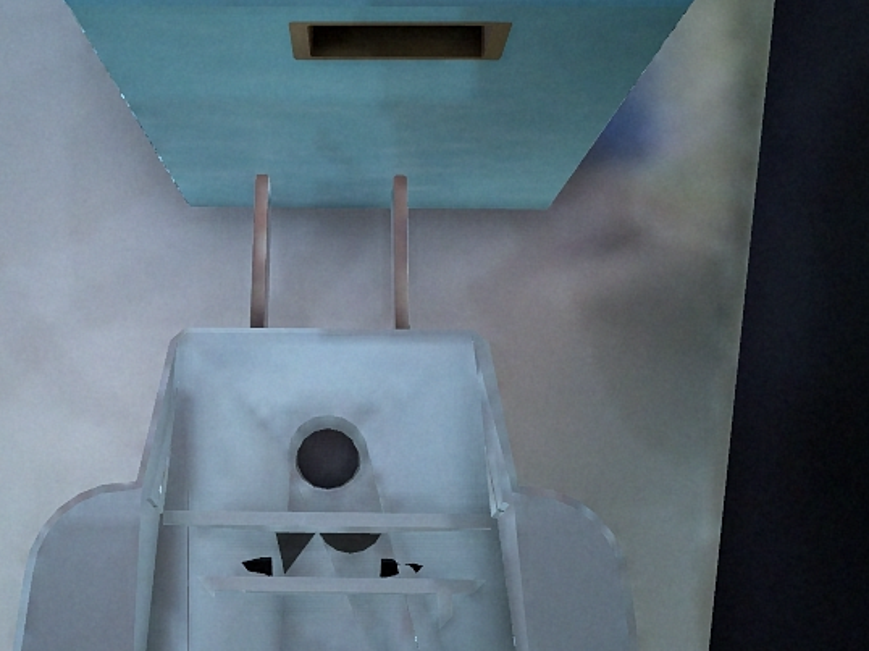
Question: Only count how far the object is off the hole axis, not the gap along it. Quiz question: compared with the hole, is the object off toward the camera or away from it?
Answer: Away from it
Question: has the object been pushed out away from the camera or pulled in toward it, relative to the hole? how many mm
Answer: pushed out away from the camera, 5.3 mm
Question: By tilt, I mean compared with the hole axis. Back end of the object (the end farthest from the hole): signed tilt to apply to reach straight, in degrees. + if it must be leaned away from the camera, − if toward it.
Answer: 12.0°
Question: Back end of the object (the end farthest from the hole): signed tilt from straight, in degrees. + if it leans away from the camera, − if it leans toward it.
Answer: -12.0°
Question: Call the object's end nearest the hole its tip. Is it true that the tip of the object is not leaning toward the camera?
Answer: Yes
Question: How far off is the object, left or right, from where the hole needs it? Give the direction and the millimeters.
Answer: 6.0 mm left
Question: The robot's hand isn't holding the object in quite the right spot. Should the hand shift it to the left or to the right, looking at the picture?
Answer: It should shift it to the right.
